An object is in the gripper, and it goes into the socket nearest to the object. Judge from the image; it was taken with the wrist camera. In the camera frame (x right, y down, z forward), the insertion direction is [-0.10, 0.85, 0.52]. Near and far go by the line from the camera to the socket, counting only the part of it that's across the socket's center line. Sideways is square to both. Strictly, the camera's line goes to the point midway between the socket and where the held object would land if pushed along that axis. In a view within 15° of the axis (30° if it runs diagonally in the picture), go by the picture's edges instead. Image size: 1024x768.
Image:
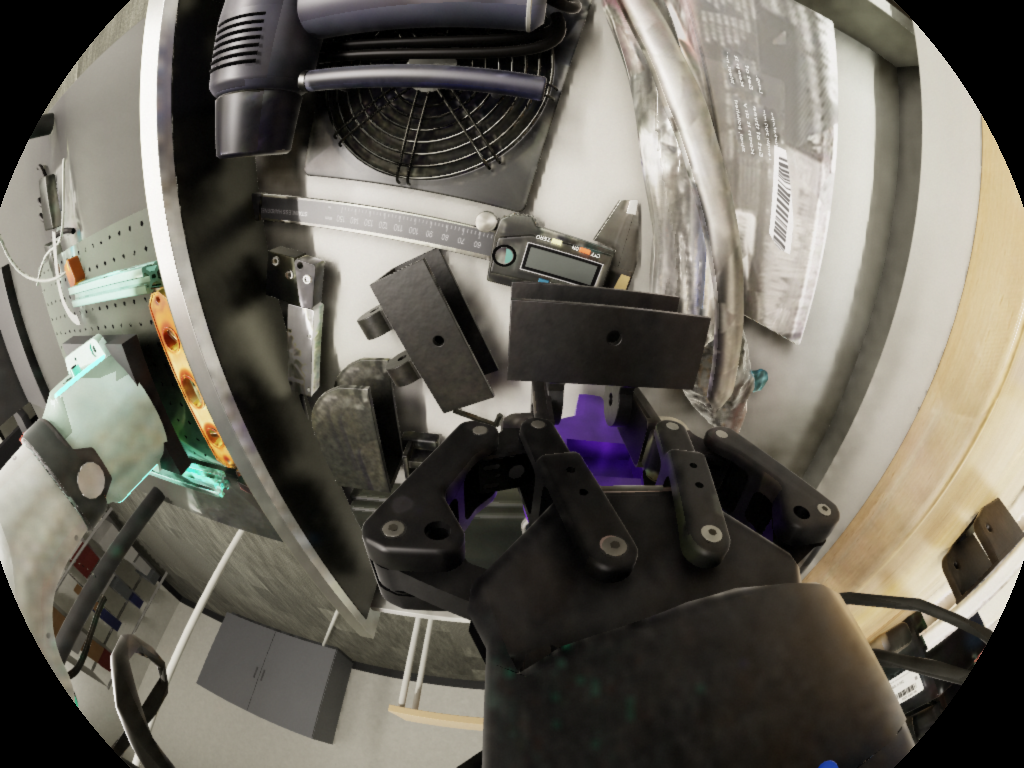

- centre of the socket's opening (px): (605, 458)
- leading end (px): (581, 421)
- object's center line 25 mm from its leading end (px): (589, 371)
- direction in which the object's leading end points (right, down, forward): [-0.06, 0.89, 0.45]
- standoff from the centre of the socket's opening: 22.5 mm
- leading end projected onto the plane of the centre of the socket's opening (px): (571, 458)
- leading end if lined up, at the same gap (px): (616, 422)
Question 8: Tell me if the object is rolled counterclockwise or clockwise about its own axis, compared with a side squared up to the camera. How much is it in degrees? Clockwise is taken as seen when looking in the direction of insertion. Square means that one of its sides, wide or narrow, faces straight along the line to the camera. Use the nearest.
counterclockwise, 14°
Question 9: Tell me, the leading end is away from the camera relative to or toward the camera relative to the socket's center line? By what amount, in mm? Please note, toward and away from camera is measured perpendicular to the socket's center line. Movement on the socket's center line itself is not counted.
toward, 7.0 mm
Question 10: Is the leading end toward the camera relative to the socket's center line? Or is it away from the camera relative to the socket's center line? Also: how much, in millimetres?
toward, 7.0 mm
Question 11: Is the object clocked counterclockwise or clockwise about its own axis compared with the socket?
counterclockwise
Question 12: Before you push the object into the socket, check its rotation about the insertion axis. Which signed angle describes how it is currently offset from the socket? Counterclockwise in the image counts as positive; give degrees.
+2°
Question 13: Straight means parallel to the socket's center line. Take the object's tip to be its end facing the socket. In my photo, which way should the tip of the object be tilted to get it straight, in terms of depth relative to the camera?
Away from the camera
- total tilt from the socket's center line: 5°
